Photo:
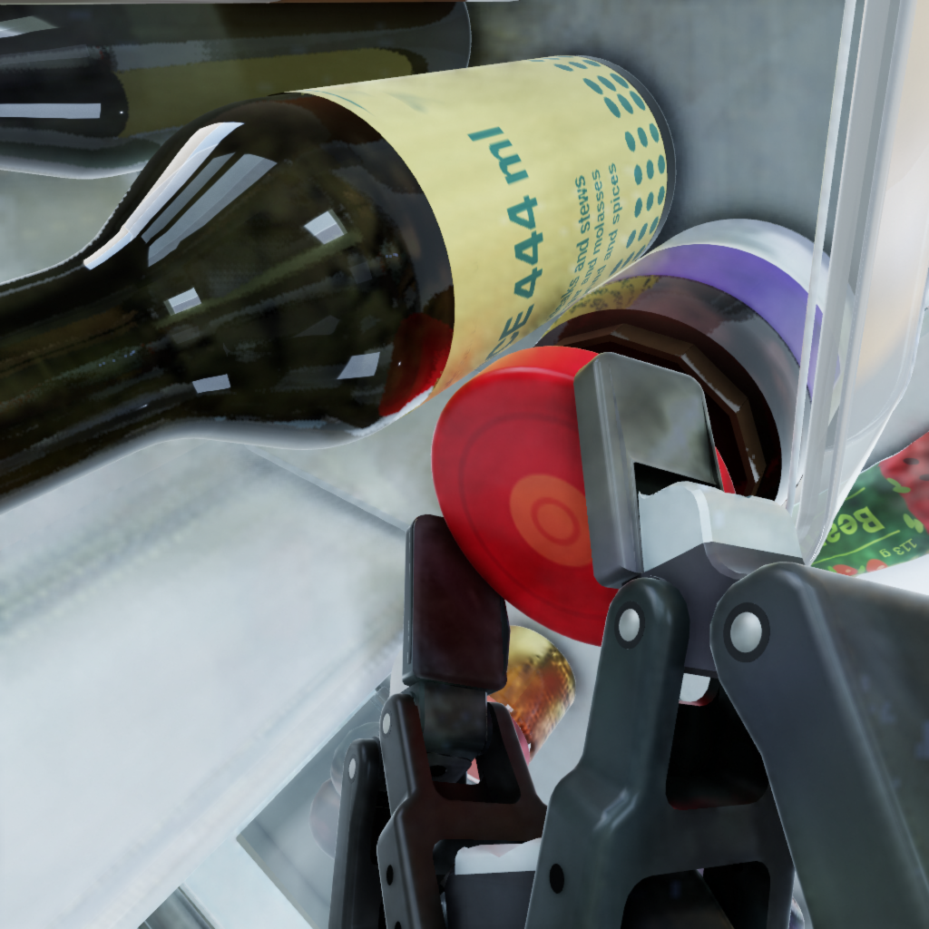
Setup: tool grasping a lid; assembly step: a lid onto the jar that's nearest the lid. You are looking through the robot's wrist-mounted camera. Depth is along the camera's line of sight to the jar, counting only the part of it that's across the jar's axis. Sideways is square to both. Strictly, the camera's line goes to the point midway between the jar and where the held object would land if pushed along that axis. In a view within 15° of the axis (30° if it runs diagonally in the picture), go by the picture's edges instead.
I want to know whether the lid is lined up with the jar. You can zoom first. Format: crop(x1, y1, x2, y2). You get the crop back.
crop(380, 240, 830, 690)
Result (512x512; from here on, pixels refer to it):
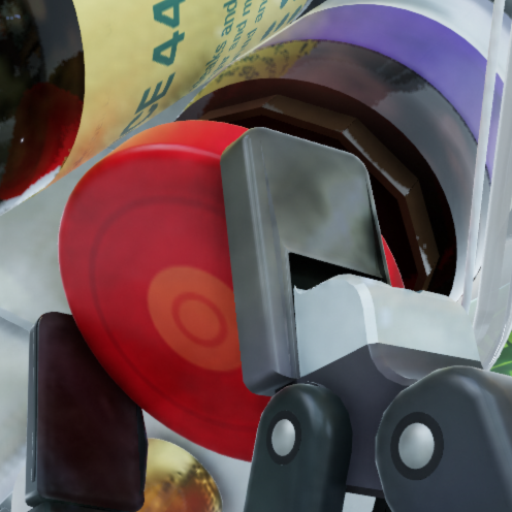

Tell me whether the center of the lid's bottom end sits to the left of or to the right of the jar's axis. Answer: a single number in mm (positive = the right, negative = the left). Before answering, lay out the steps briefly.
Leading end at (230, 287), jar at (270, 252)
Gap along the axis ≈ 15.4 mm
Pushed straight on, it lands at (267, 249)
Its miss has a component of 3.8 px to the left
Scale that way ≈ 5.28 px/mm
Offset = 3.8 / 5.28 = 0.7 mm
=> -0.7

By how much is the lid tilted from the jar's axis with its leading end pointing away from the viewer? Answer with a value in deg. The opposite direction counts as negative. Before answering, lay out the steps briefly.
Leading end at (230, 287)
10 mm back along its center line: (202, 316)
If it were straight, that would be at (203, 314)
The difference has a component of 2.7 px away from the viewer
At about 4.25 px/mm, that's 2.7 / 4.25 = 0.6 mm
Its back end leans asin(0.6 / 10) = 3° that way, so its leading end points toward the viewer
=> -3

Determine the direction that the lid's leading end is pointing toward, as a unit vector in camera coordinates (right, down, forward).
[0.59, -0.48, 0.65]

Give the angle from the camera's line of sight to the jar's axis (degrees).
37
